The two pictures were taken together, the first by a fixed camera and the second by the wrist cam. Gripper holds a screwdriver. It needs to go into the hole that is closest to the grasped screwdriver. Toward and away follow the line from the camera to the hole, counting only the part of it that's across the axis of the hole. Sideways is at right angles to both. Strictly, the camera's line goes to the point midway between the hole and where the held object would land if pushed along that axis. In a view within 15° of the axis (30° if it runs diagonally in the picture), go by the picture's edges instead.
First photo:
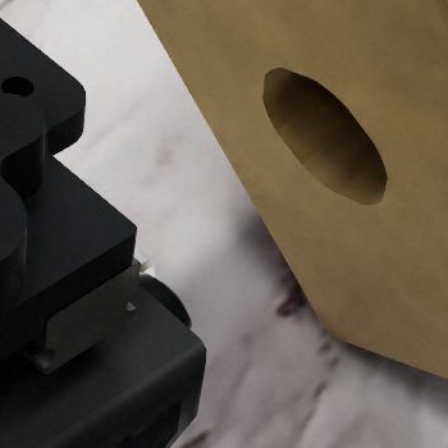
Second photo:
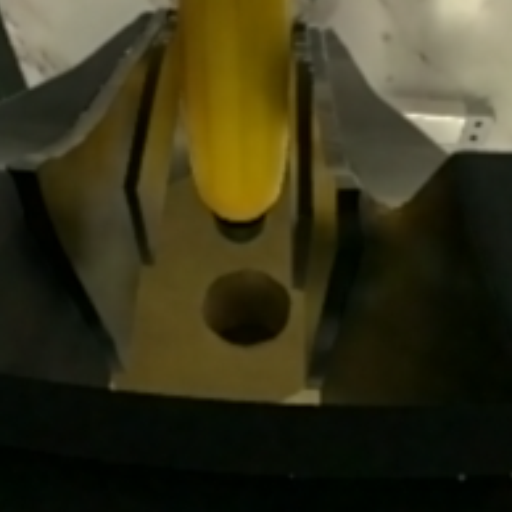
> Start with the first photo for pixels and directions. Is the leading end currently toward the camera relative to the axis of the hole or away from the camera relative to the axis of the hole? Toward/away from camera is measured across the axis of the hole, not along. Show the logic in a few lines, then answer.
The first photo: leading end at (171, 296), hole at (323, 137)
The second photo: leading end at (241, 230), hole at (246, 306)
Let g be the gap along the axis, d the offset away from the first photo's camera, and s the offset downward in the first photo
s ≈ 2.3 mm
In the first photo it looks 27.8 mm out along the axis: 0.91 g + 0.42 d = 27.8
In the second photo it looks -0.6 mm across the axis (right is positive): 0.53 d - 0.85 s = -0.6
Solving: g = 29.4 mm, d = 2.6 mm
Final answer: Away
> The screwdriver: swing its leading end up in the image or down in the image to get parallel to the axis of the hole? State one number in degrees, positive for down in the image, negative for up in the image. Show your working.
Leading end at (171, 296)
10 mm back along its center line: (113, 349)
If it were straight, that would be at (113, 348)
The difference has a component of 0.9 px down in the image
At about 8.05 px/mm, that's 0.9 / 8.05 = 0.1 mm
Its back end leans asin(0.1 / 10) = 1° that way, so its leading end points up in the image
Final answer: +1
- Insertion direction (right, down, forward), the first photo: [0.69, -0.60, 0.40]
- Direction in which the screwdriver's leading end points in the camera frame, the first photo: [0.69, -0.62, 0.39]
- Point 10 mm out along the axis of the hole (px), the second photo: (245, 286)
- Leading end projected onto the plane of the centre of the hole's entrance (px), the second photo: (243, 295)
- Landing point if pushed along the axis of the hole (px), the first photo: (329, 155)
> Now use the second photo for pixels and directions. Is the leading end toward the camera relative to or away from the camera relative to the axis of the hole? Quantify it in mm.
Away, 3.3 mm
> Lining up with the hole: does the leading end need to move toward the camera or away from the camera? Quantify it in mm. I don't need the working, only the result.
Toward, 3.3 mm
